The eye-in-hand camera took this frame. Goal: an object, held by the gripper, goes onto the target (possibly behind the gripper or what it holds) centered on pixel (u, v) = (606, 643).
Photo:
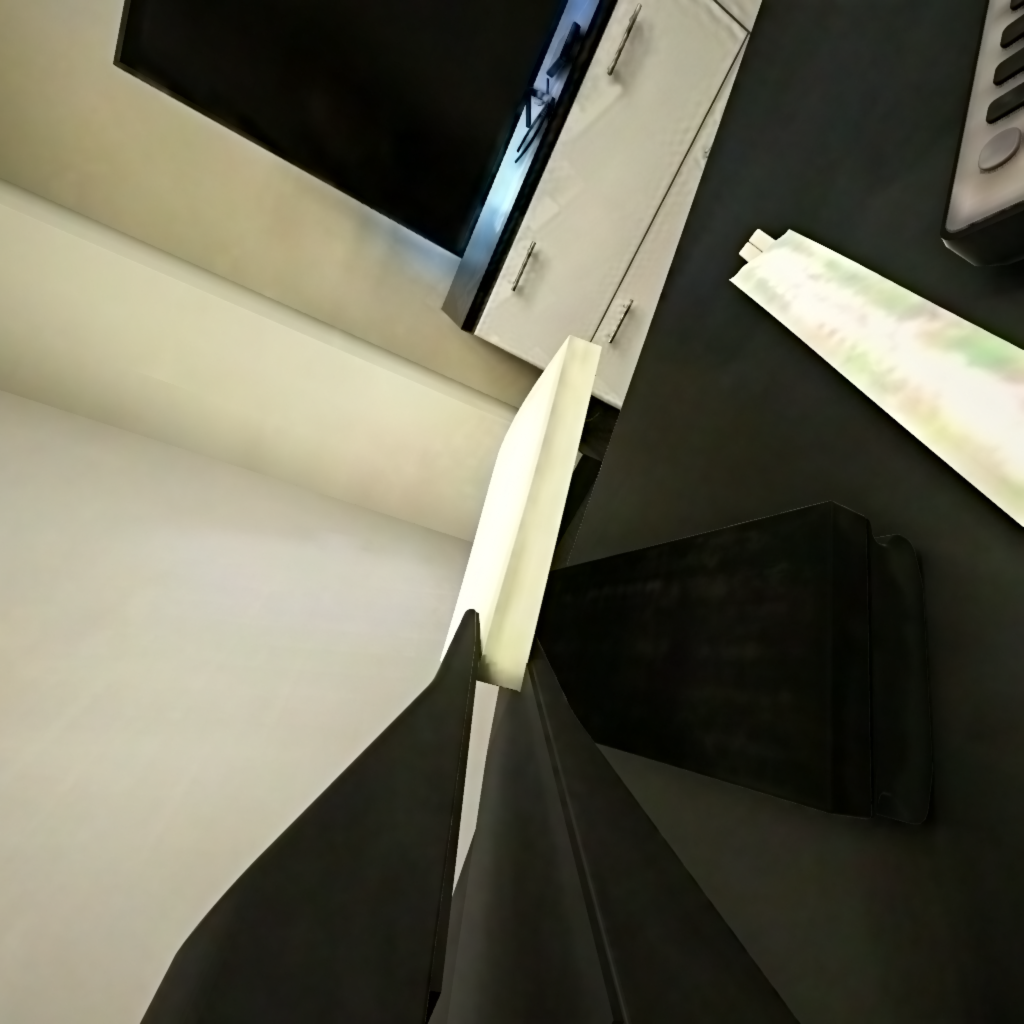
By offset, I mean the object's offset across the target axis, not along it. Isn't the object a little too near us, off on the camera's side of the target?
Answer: No
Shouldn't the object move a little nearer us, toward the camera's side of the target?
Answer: Yes
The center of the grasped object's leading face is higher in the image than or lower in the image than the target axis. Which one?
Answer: Higher
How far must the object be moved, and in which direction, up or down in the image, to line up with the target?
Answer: 21.7 mm down
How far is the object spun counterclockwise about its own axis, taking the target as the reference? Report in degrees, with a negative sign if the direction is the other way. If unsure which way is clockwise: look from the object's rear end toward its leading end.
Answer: -3
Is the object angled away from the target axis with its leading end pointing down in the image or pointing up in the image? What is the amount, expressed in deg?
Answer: 0°
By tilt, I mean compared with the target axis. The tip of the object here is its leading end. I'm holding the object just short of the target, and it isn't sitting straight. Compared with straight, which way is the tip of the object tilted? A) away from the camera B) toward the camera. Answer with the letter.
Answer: B
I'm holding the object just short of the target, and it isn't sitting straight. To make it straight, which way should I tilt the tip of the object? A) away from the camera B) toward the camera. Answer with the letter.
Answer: A
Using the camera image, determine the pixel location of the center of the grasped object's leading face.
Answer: (522, 536)
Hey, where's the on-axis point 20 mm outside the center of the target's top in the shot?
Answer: (544, 626)
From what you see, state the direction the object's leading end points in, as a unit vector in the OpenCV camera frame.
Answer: [0.94, 0.30, 0.15]
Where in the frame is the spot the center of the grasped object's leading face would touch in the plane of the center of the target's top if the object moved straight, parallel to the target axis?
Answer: (608, 565)
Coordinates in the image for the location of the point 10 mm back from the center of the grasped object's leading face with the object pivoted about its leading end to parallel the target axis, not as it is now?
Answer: (490, 525)
